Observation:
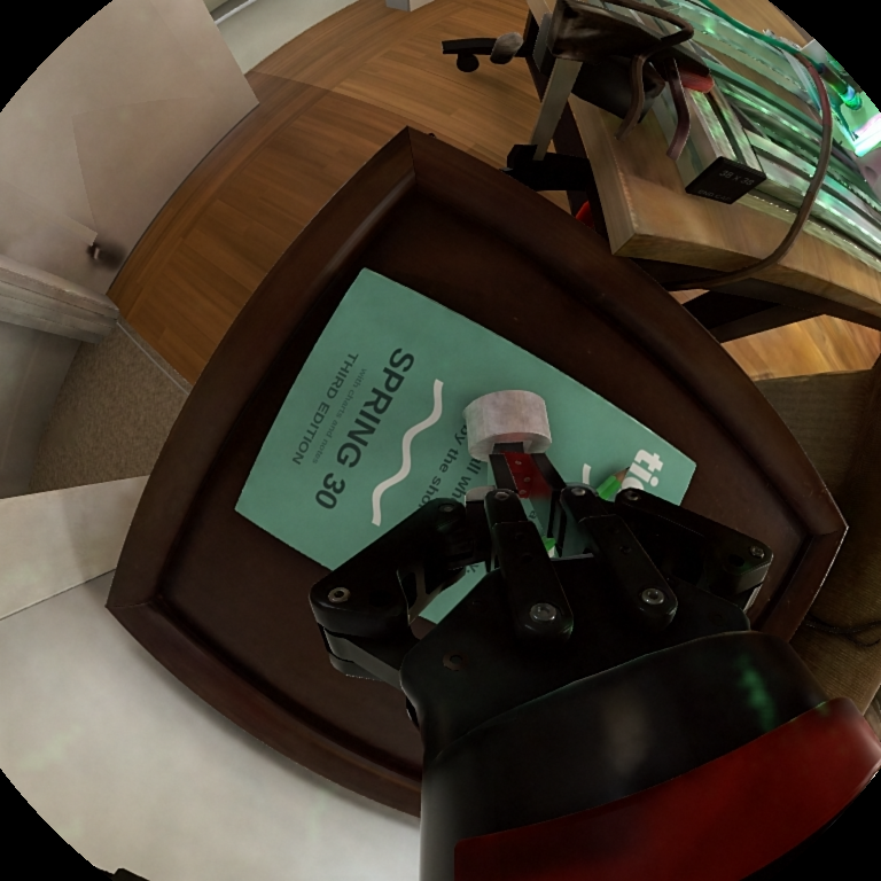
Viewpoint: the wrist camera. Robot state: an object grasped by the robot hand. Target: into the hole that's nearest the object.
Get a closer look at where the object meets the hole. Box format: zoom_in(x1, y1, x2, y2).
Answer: zoom_in(460, 400, 580, 520)
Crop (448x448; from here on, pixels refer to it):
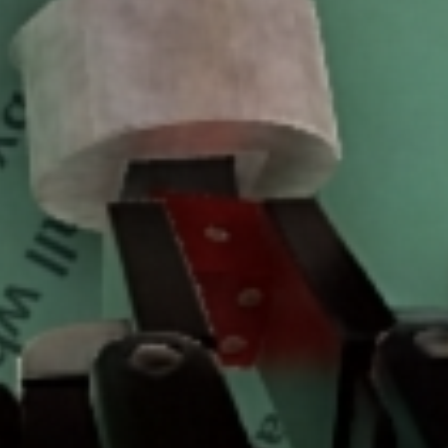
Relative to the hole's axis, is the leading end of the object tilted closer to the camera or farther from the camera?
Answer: Farther
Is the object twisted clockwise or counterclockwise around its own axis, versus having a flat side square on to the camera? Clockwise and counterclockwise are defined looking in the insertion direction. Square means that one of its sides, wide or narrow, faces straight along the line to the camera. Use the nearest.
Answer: Clockwise
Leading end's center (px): (192, 240)
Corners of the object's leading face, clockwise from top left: (149, 187), (264, 199), (232, 290), (122, 280)
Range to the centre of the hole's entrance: 16.9 cm
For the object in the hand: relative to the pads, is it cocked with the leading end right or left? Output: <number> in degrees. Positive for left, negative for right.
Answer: 0
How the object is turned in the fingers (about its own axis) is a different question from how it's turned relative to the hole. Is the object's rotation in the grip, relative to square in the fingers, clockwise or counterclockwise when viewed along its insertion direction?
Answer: Clockwise
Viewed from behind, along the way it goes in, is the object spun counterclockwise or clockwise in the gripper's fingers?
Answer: clockwise
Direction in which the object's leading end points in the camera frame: [-0.01, -0.59, 0.81]
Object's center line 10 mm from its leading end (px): (205, 294)
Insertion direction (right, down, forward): [-0.04, -0.92, 0.39]
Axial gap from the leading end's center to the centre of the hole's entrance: 0.0043 m
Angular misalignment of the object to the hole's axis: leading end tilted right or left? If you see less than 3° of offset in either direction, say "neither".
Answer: Left
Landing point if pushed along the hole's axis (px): (189, 208)
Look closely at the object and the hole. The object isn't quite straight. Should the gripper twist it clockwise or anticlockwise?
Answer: anticlockwise
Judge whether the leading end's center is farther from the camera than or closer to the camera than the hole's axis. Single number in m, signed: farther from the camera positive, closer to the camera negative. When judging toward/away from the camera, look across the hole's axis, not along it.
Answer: 0.0090
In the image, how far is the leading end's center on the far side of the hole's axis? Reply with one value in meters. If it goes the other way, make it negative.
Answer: 0.0090
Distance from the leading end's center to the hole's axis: 0.0090 m
